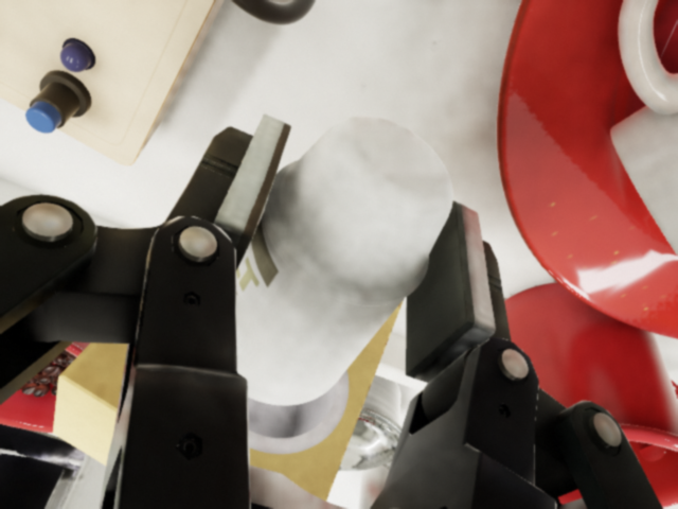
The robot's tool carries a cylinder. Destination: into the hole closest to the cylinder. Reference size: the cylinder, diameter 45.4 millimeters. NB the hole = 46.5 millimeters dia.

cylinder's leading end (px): [276, 329]
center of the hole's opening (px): [276, 370]
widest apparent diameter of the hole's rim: 134 px
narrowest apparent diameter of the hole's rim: 118 px
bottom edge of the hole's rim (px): [270, 437]
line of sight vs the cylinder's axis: 35°
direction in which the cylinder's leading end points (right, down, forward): [-0.43, 0.58, 0.70]

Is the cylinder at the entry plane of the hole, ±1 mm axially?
no
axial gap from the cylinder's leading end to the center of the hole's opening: 33.2 mm
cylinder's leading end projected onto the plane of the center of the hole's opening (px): [242, 375]

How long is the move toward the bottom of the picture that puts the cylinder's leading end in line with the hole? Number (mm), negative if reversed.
-4.4

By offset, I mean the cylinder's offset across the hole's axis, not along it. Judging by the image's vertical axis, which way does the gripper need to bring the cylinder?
Up
